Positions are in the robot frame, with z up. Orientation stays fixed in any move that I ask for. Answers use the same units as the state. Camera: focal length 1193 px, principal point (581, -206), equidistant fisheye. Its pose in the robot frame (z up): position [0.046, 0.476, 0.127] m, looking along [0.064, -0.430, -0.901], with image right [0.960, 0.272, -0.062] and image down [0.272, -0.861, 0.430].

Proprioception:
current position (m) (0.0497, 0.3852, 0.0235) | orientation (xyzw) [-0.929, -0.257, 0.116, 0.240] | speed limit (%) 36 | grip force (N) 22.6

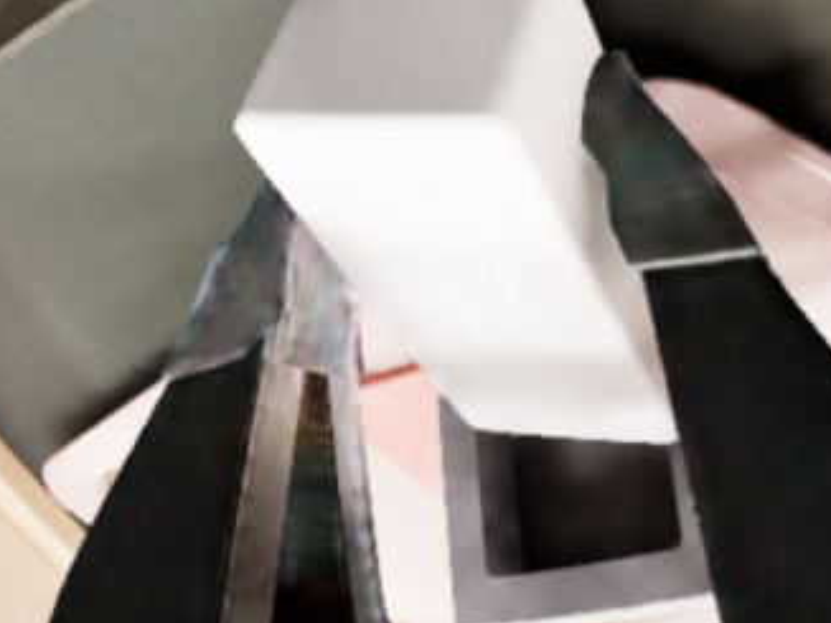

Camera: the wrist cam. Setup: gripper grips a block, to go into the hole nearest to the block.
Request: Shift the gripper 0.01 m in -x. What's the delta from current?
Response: (-0.0100, 0.0000, 0.0000)
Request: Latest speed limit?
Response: 36%
